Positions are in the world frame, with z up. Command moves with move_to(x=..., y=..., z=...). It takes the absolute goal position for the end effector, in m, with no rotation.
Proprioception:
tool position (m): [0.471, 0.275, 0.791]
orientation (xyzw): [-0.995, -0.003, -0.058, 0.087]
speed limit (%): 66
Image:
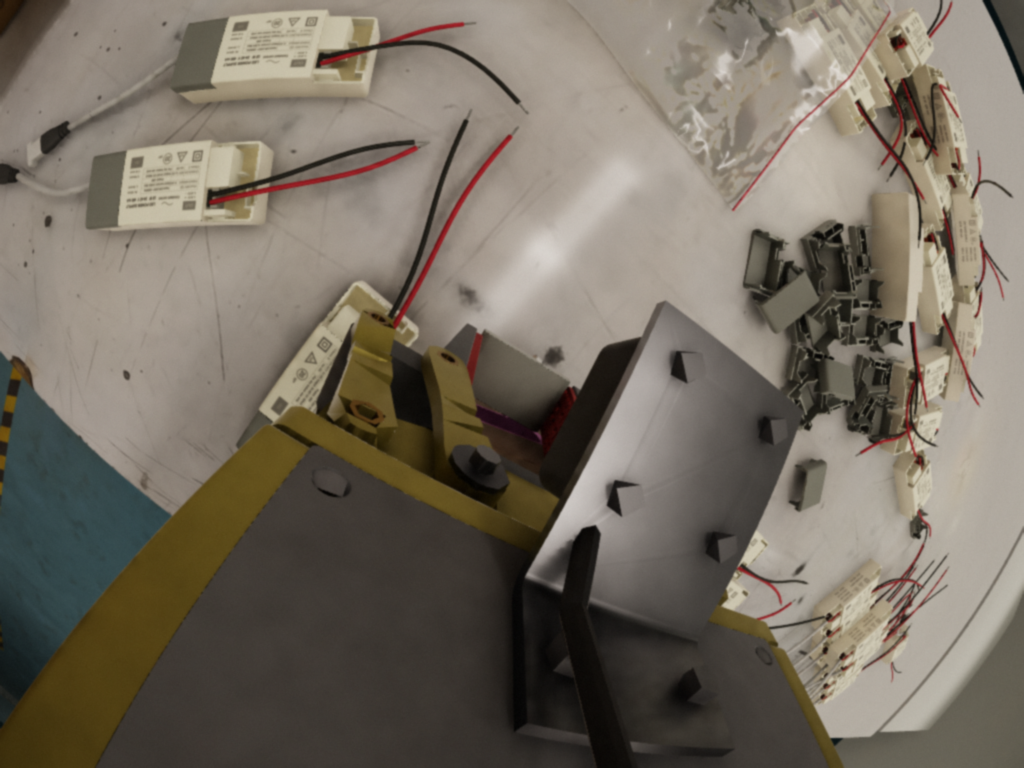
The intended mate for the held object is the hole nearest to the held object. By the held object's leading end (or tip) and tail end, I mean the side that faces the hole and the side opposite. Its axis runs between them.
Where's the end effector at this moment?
[0.471, 0.275, 0.791]
